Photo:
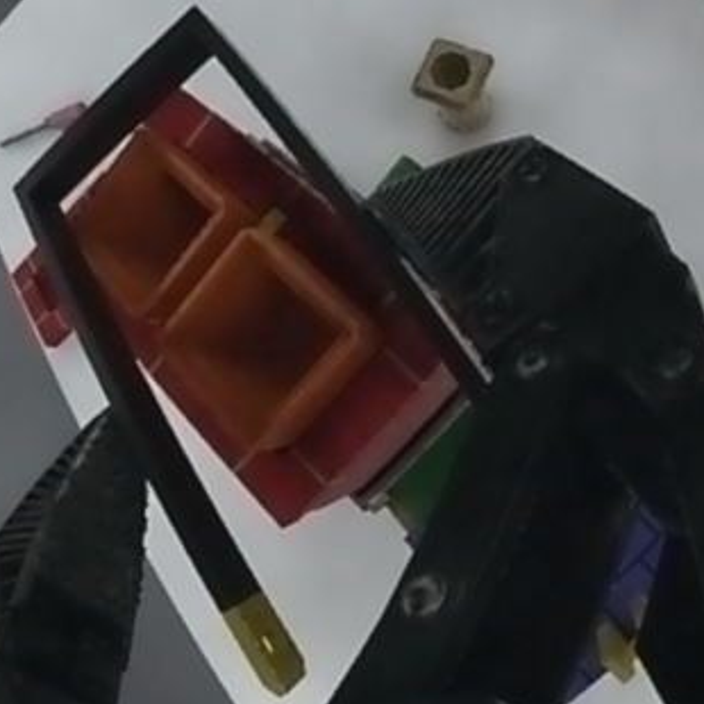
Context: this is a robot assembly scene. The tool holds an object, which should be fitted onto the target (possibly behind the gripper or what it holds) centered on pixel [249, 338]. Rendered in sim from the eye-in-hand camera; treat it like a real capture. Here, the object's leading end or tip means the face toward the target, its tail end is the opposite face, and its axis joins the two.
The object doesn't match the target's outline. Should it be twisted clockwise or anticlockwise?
anticlockwise

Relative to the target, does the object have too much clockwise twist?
Yes.

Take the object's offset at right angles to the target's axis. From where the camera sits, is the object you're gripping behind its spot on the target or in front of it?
In front

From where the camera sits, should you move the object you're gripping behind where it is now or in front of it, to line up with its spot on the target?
Behind

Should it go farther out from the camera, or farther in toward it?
Farther out from the camera, 2.9 mm.

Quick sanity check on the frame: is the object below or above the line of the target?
Above

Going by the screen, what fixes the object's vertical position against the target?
Bring it lower
